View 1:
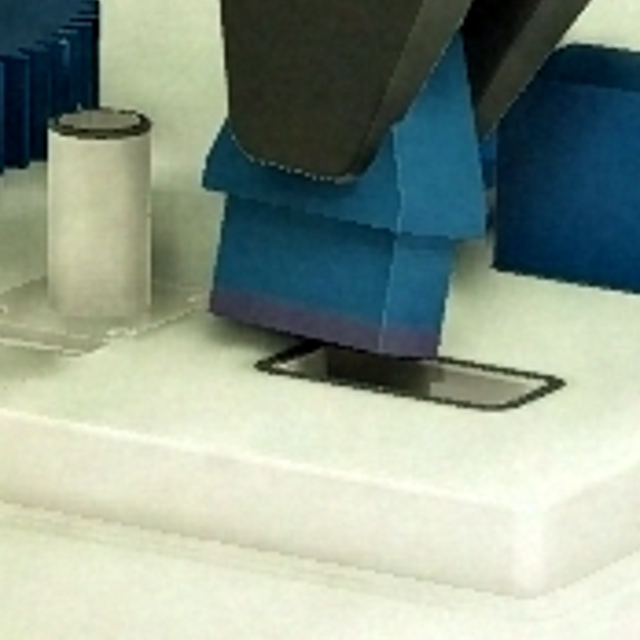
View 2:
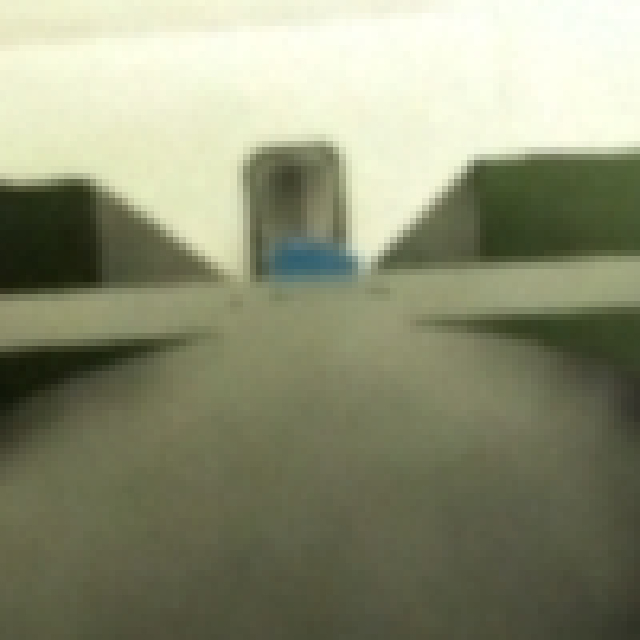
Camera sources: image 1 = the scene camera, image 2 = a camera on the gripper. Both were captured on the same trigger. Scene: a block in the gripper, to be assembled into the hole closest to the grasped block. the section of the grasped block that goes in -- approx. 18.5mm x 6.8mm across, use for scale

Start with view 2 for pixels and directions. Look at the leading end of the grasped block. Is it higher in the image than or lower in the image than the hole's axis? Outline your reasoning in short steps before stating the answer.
Leading end at [302, 314], hole at [298, 243]
Gap along the axis ≈ 1.6 mm
Pushed straight in, it lands at [299, 310]
Its miss has a component of 67.1 px toward the bottom of the picture
Scale that way ≈ 8.12 px/mm
Offset = 67.1 / 8.12 = 8.3 mm
Answer: lower
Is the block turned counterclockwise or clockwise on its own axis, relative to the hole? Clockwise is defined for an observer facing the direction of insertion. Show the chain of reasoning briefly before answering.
Across its leading end, its midline runs from [273, 310] to [331, 318]
Matched to the hole, that would run from [273, 316] to [331, 312]
So it's rolled about 12° clockwise
Answer: clockwise
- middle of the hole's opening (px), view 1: [409, 374]
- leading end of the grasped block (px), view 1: [321, 336]
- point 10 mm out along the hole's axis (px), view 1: [411, 247]
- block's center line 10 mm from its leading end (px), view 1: [342, 208]
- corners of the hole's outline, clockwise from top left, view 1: [275, 366], [327, 344], [544, 382], [494, 404]
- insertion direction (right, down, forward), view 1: [-0.01, 0.97, 0.23]
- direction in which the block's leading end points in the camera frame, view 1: [-0.16, 0.99, 0.03]
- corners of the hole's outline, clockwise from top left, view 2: [260, 165], [325, 158], [334, 317], [272, 326]
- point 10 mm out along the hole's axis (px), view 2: [321, 266]
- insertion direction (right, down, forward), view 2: [-0.38, -0.26, 0.89]
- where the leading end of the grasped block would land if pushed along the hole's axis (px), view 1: [321, 356]
